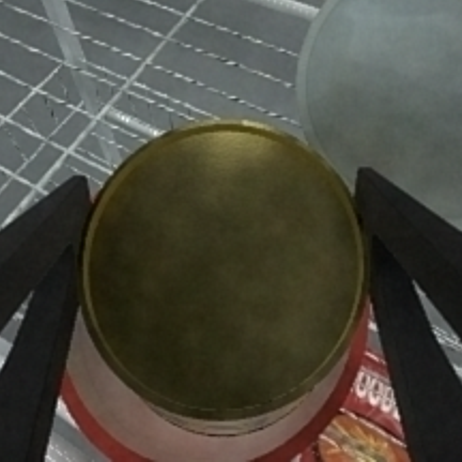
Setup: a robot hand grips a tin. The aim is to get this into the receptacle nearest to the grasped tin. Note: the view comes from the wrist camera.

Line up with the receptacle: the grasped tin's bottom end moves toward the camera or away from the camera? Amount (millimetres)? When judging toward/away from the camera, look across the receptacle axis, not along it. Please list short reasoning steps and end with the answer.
Lower end at [225, 294], receptacle at [209, 276]
Gap along the axis ≈ 6.8 mm
Pushed straight in, it lands at [226, 301]
Its miss has a component of 27.5 px toward the camera
Scale that way ≈ 3.65 px/mm
Offset = 27.5 / 3.65 = 7.5 mm
Answer: 7.5 mm away
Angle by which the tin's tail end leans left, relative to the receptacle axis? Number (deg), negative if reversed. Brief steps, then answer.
Lower end at [225, 294]
30 mm back along its center line: [225, 256]
If it were straight, that would be at [222, 255]
The difference has a component of 2.2 px right
At about 4.36 px/mm, that's 2.2 / 4.36 = 0.5 mm
Its tail end leans asin(0.5 / 30) = 1° that way, so its lower end points left
Answer: -1
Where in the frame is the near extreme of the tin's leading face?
[242, 435]
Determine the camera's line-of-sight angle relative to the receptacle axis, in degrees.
18
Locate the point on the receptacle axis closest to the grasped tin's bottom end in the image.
[208, 268]
